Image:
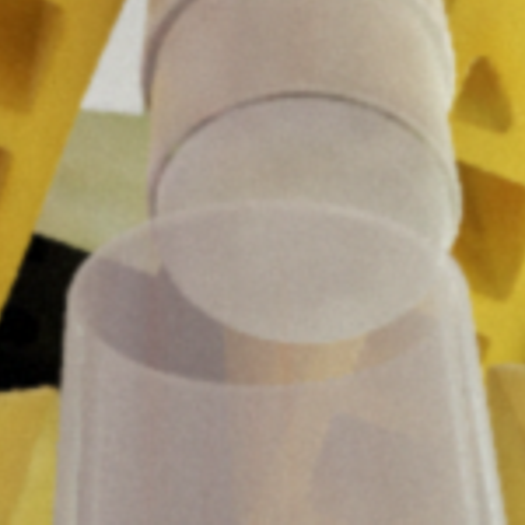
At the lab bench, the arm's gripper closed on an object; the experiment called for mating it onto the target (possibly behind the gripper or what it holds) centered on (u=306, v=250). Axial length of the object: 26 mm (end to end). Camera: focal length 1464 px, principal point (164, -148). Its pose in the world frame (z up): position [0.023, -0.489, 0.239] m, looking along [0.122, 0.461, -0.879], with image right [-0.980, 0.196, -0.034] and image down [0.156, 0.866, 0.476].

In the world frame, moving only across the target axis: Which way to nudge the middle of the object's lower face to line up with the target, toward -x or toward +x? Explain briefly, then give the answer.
Move to the right ≈ 2.9 mm, along [-0.99, 0.12, 0.00]
Move away from the viewer ≈ 2.6 mm, along [0.12, 0.99, 0.00]
x: 2.9 × -0.99 + 2.6 × 0.12 = -2.6 mm
Final answer: -x
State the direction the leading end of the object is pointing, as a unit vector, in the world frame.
[-0.03, -0.29, -0.96]
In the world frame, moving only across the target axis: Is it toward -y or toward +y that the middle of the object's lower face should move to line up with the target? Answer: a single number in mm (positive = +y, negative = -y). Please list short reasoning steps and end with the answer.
Move to the right ≈ 2.9 mm, along [-0.99, 0.12, 0.00]
Move away from the viewer ≈ 2.6 mm, along [0.12, 0.99, 0.00]
y: 2.9 × 0.12 + 2.6 × 0.99 = 2.9 mm
Final answer: 2.9
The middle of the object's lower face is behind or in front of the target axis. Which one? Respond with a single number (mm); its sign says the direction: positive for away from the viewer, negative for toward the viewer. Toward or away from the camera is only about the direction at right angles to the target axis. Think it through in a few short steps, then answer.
Leading end at (266, 301), target at (306, 250)
Gap along the axis ≈ 7.2 mm
Pushed straight on, it lands at (263, 222)
Its miss has a component of 28.8 px toward the viewer
Scale that way ≈ 11.02 px/mm
Offset = 28.8 / 11.02 = 2.6 mm
Final answer: -2.6
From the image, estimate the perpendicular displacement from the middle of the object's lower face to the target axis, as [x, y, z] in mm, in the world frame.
[-2.5, 2.9, 0.0]
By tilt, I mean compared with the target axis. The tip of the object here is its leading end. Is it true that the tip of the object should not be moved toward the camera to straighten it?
Yes
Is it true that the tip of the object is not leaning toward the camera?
No
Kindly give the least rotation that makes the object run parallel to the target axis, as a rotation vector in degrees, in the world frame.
[17, -2, 0]
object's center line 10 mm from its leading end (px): (273, 458)
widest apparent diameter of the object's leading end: 400 px
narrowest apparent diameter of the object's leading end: 194 px
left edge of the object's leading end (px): (68, 309)
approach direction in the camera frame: [0.03, -0.48, 0.88]
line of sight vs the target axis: 44°
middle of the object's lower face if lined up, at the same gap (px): (312, 330)
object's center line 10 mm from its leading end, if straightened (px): (270, 430)
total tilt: 17°
